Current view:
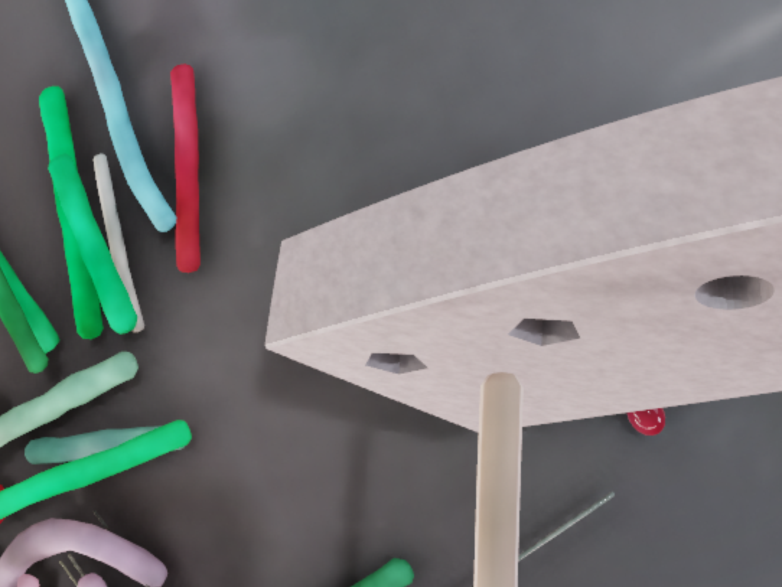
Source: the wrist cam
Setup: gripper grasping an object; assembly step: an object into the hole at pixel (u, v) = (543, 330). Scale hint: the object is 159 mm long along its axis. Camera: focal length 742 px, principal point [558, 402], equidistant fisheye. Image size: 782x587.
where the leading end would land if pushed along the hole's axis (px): [504, 298]
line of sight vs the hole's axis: 68°

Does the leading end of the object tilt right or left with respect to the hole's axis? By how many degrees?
right, 1°

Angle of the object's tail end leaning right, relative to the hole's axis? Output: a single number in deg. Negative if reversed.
-1
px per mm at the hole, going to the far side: 3.1
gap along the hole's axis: 8.7 mm
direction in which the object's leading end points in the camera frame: [0.03, -0.99, 0.13]
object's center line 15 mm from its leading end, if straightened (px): [497, 510]

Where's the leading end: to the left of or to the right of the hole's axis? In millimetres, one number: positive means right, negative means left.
-4.7

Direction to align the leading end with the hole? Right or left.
right
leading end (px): [501, 371]

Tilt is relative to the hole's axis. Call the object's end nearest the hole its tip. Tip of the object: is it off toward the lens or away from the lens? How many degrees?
Toward the lens, 9°

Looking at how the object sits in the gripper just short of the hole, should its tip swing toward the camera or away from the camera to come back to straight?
Its tip should swing 9° away from the camera.

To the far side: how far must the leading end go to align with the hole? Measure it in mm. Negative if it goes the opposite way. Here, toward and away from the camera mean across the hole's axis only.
9.3

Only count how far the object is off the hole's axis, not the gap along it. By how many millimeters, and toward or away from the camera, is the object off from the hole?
9.3 mm toward the camera.
